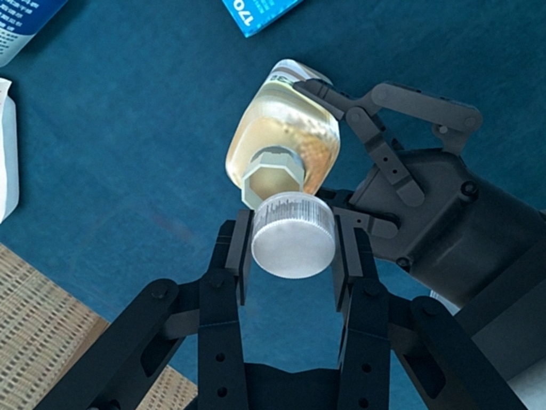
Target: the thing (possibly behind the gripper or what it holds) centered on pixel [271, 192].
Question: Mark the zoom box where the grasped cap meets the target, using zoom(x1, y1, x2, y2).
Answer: zoom(180, 120, 390, 330)
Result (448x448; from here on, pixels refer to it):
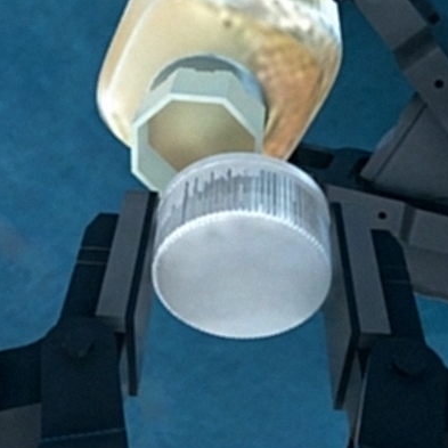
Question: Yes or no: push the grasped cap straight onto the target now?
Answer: No. Tilt the grasped cap's tail end 4° to the left and 6° toward the viewer, pivoting on its leading end. Move the grasped cap 13.2 mm to the left and 6.5 mm toward the viewer. Then guide it straight on.
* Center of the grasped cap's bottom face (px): (242, 221)
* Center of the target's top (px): (194, 154)
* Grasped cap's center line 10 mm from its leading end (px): (241, 253)
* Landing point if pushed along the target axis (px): (246, 190)
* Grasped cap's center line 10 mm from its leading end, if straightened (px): (238, 249)
